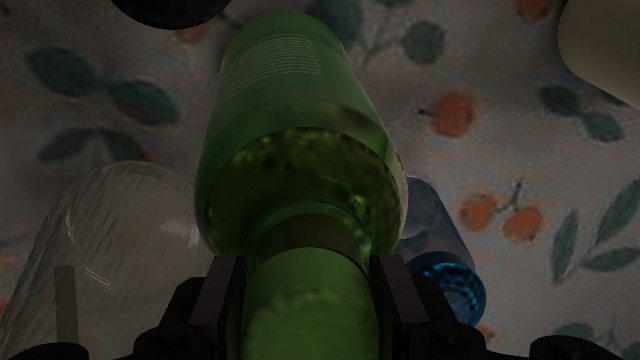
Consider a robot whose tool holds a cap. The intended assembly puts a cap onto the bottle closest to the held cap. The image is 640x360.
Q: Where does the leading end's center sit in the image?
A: [307, 305]
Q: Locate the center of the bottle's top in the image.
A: [313, 297]
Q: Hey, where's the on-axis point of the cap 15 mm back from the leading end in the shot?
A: [310, 342]
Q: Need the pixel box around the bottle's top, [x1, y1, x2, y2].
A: [256, 246, 370, 343]
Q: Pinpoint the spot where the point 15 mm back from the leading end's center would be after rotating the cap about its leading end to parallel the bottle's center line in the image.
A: [311, 346]
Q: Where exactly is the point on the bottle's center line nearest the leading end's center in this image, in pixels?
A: [314, 303]
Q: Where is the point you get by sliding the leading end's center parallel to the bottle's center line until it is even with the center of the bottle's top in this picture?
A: [306, 298]
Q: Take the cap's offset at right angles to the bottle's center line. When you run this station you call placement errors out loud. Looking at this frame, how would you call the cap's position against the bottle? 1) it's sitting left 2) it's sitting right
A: 1
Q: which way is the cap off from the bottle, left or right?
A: left
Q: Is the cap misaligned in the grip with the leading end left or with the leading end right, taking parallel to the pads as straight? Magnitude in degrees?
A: left, 2.3°
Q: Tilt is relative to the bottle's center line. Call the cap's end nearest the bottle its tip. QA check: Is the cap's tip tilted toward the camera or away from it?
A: The tip is tilted 3.5° away from the camera.
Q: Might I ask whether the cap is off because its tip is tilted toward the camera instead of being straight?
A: No
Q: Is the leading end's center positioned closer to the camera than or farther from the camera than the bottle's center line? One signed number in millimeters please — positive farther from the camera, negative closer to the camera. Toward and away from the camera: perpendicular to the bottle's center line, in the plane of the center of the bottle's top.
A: 0.3
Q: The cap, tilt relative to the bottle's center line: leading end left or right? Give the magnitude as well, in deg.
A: right, 0.5°
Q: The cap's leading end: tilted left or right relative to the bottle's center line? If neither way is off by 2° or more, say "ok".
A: ok
